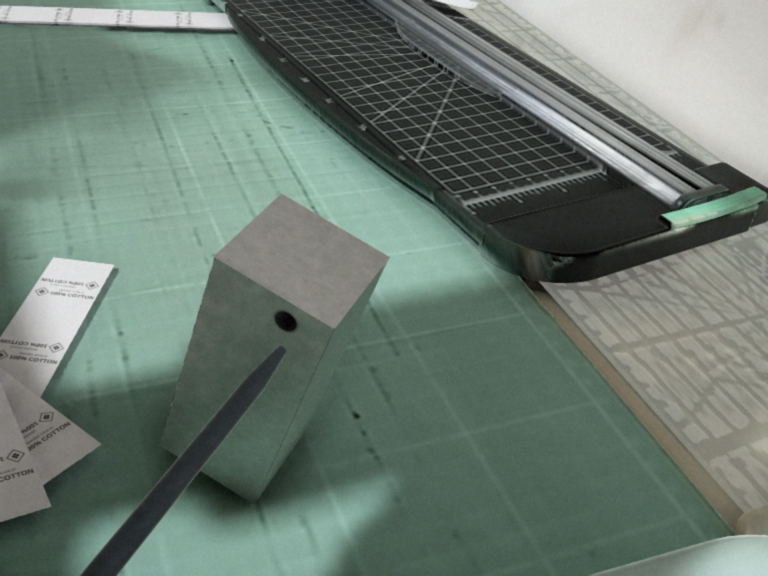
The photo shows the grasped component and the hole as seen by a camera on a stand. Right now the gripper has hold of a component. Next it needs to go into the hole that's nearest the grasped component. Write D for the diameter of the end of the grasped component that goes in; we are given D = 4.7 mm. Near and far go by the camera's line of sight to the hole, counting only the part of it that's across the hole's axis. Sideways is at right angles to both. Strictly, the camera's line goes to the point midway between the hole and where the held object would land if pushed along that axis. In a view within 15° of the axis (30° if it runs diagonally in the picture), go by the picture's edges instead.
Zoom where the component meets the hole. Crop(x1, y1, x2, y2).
crop(180, 230, 370, 420)
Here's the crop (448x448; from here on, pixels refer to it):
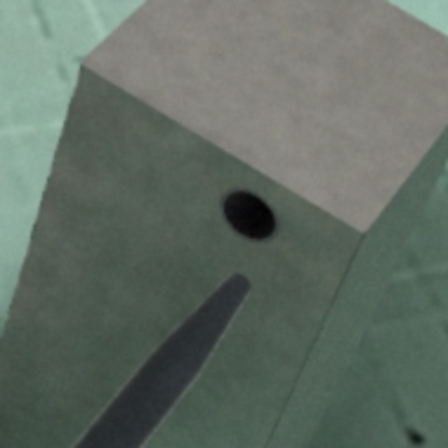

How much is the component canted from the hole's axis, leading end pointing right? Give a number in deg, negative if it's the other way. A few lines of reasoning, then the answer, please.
Leading end at (239, 283)
20 mm back along its center line: (129, 420)
If it were straight, that would be at (128, 419)
The difference has a component of 1.1 px right
At about 11.58 px/mm, that's 1.1 / 11.58 = 0.1 mm
Its tail end leans asin(0.1 / 20) = 0° that way
Final answer: 0

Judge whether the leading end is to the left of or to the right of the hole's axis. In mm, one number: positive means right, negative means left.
+3.5

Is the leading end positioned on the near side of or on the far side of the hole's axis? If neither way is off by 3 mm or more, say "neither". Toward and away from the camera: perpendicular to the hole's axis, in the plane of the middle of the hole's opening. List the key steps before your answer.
Leading end at (239, 283), hole at (249, 215)
Gap along the axis ≈ 12.6 mm
Pushed straight in, it lands at (301, 209)
Its miss has a component of 38.1 px to the near side
Scale that way ≈ 6.97 px/mm
Offset = 38.1 / 6.97 = 5.5 mm
Final answer: near side
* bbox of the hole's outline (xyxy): [223, 191, 275, 239]
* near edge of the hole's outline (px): (262, 200)
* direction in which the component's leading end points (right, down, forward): [0.39, -0.53, 0.75]
